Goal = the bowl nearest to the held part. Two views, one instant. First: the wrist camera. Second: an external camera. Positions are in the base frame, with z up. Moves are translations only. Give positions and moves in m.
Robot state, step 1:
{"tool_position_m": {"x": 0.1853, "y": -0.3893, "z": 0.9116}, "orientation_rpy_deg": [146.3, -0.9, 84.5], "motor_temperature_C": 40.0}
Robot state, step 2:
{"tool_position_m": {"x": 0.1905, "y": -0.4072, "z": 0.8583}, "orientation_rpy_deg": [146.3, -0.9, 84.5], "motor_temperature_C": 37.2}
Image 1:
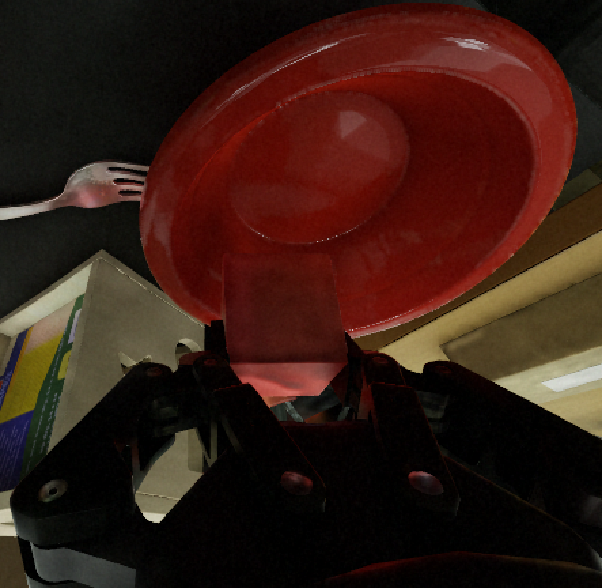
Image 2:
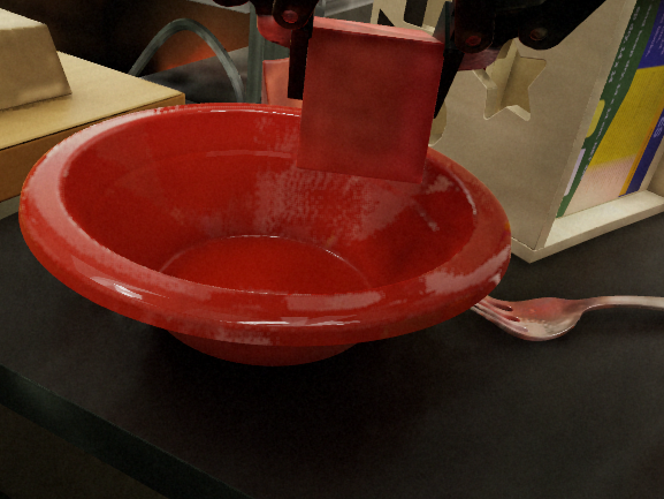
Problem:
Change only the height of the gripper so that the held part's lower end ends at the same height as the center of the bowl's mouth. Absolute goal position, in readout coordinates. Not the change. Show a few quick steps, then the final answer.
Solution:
Now at {"x": 0.1905, "y": -0.4072, "z": 0.8583}
Move by {"x": 0.0000, "y": 0.0000, "z": -0.0048}
x: 0.1905 + 0.0000 = 0.1905
y: -0.4072 + 0.0000 = -0.4072
z: 0.8583 - 0.0048 = 0.8535
Answer: {"x": 0.1905, "y": -0.4072, "z": 0.8535}
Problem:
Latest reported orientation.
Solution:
[146.3, -0.9, 84.5]
